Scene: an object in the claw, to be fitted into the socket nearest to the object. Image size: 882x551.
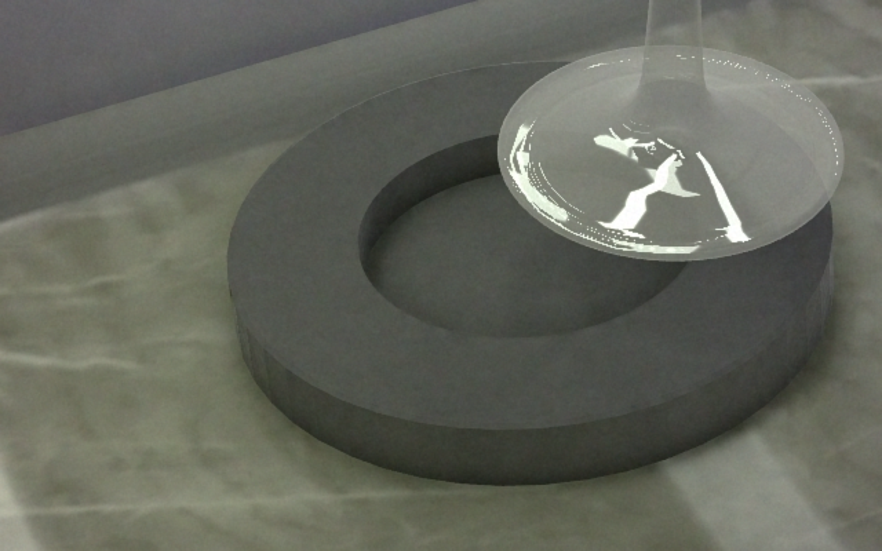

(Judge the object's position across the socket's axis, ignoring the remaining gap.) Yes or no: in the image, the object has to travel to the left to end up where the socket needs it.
Yes
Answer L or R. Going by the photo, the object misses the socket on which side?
R
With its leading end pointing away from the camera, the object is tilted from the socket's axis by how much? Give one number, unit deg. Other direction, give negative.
1.8
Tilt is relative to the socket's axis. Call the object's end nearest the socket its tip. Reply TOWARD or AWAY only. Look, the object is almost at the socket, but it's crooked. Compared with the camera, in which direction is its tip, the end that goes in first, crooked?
AWAY
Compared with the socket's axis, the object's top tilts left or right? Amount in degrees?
4.1 deg right
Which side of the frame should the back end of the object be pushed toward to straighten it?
Left
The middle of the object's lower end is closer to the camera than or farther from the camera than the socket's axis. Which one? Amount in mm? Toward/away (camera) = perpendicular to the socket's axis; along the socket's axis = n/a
9 mm closer
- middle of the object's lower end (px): (670, 155)
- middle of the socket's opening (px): (527, 230)
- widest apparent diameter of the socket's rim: 341 px
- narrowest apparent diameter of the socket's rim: 205 px
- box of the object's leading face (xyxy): [497, 54, 842, 264]
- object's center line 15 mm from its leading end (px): (672, 92)
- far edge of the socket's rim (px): (523, 131)
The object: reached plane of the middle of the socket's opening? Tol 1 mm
no
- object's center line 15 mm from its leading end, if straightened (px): (666, 91)
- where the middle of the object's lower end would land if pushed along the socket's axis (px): (675, 248)
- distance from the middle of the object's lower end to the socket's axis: 30 mm
